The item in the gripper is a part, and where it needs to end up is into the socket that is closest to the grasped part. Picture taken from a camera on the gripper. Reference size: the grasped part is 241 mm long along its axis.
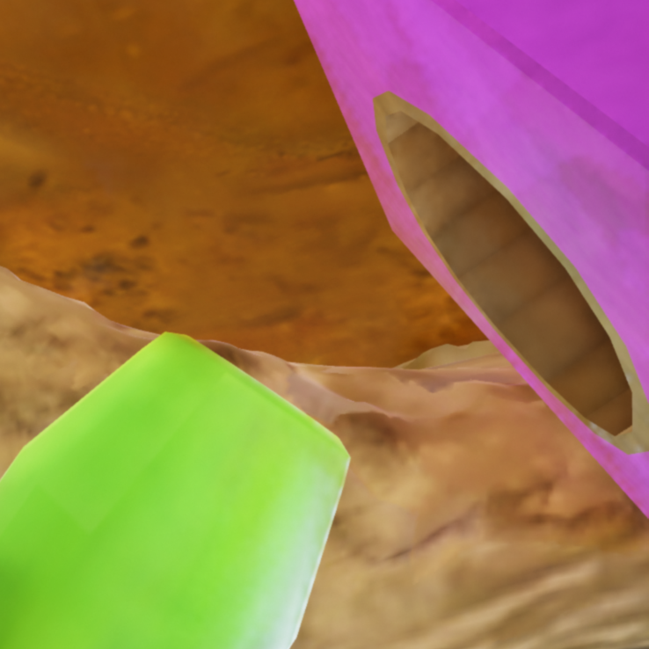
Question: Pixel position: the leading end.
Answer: [262, 386]
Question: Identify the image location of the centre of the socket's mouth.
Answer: [499, 275]
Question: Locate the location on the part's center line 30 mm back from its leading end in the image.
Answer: [105, 620]
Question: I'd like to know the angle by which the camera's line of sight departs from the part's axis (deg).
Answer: 89°
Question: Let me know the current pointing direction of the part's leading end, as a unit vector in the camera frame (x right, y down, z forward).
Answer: [0.56, -0.83, 0.04]
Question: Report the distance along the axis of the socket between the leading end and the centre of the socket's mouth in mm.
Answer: 26 mm
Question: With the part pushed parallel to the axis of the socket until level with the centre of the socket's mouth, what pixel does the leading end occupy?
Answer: [469, 243]
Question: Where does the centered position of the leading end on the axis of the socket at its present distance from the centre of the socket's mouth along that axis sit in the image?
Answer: [284, 421]
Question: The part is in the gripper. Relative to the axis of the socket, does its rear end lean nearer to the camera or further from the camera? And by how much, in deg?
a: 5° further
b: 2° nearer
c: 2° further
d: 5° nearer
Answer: d
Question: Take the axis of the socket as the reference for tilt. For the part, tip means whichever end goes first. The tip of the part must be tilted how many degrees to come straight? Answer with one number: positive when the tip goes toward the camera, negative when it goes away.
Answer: +5°
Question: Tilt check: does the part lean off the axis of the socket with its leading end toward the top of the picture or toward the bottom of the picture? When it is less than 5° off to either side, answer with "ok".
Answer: up
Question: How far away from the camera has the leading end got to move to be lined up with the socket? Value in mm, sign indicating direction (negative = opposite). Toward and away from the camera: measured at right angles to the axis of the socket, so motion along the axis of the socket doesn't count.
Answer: -2
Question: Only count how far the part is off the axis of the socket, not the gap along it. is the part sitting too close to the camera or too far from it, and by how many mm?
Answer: too far from the camera, 2 mm
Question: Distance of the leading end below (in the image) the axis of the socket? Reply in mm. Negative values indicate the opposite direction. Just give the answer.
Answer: -4
